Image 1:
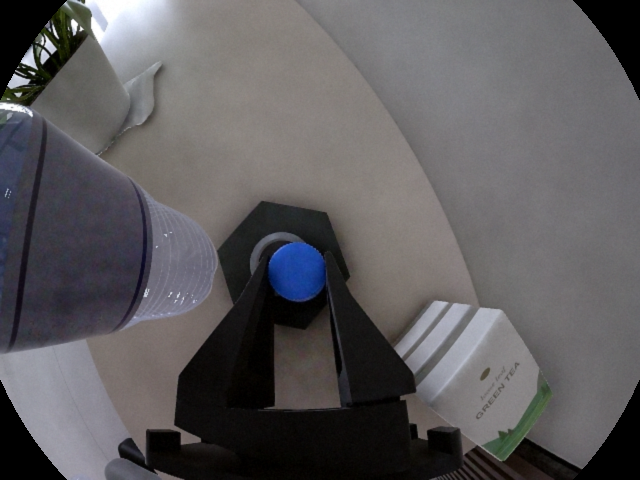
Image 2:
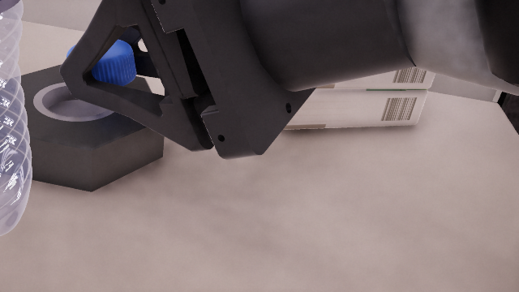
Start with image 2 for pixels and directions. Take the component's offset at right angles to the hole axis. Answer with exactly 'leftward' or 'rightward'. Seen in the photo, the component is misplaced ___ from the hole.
rightward
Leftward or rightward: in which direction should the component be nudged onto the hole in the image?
Leftward
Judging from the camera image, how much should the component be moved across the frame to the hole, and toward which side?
11 mm toward the left
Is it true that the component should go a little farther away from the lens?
No
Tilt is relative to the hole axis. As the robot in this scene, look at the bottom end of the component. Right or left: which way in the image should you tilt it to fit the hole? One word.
left
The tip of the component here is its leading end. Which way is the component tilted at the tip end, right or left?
Right
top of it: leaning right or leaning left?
left
